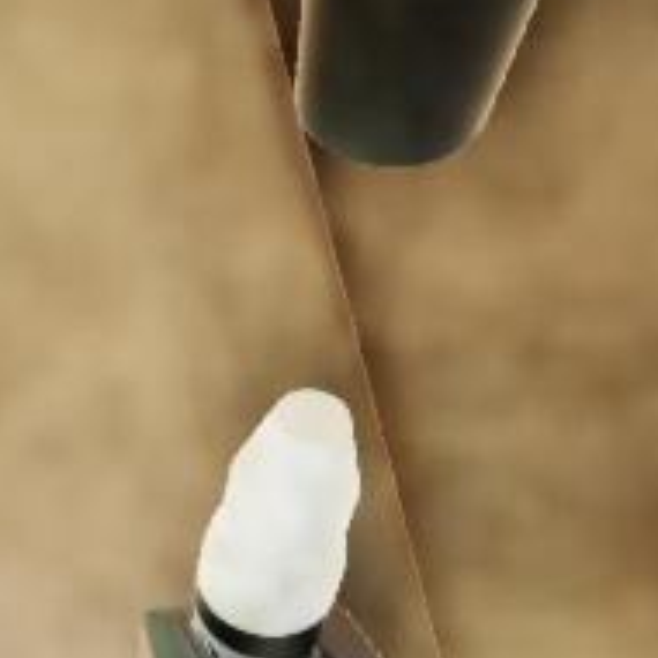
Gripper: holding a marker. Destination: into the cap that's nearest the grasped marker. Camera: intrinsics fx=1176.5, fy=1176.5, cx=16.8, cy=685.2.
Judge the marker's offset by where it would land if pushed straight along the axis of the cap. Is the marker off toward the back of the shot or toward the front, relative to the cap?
Toward the front
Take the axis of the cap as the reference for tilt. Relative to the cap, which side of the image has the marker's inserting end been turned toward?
Right
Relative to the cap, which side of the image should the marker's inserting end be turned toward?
Left
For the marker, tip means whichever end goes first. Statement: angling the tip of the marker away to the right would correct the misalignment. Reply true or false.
false
